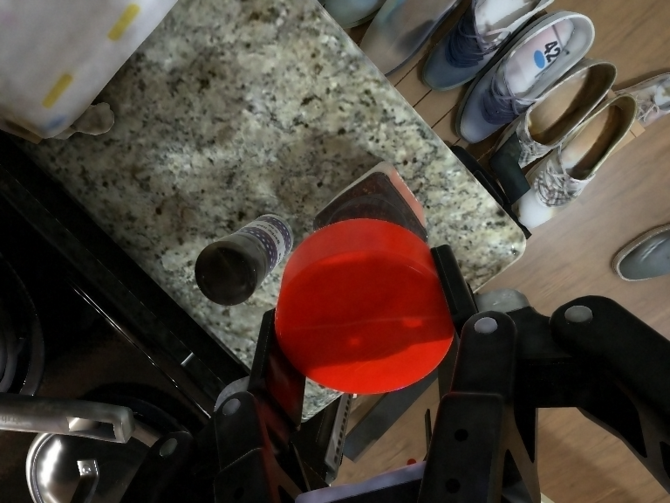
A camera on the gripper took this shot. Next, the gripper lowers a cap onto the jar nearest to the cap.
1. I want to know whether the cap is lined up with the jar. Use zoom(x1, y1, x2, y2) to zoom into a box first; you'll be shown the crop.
zoom(220, 120, 520, 420)
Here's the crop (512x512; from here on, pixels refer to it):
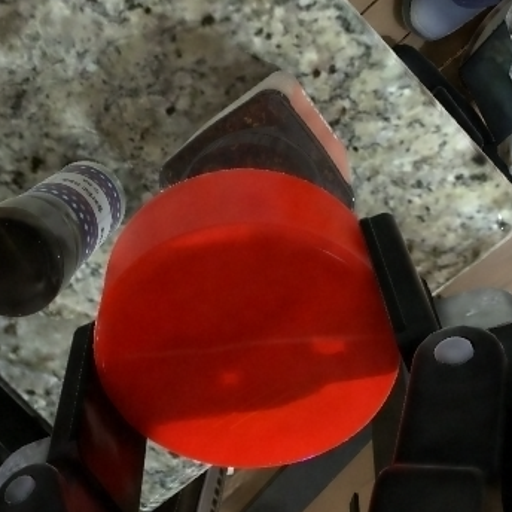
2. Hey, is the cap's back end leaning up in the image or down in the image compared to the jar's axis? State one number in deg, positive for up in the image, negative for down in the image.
-13
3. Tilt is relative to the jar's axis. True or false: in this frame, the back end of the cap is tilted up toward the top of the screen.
False
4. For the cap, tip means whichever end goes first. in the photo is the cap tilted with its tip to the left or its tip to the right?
left
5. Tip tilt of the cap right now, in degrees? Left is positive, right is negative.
+7°
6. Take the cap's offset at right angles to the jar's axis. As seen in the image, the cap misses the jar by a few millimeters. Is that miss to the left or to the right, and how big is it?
To the right, 8.1 mm
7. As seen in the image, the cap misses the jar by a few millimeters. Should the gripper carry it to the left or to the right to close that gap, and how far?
To the left, 8.1 mm
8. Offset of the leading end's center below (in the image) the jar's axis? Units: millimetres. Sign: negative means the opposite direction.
-11.4
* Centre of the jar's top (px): [245, 219]
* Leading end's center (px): [242, 290]
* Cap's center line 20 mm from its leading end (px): [244, 353]
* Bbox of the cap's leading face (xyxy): [106, 166, 380, 394]
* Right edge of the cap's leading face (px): [381, 289]
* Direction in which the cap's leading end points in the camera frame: [0.03, -0.49, 0.87]
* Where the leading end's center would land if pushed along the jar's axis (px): [271, 186]
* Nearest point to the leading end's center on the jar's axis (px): [202, 339]
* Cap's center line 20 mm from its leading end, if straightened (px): [231, 330]
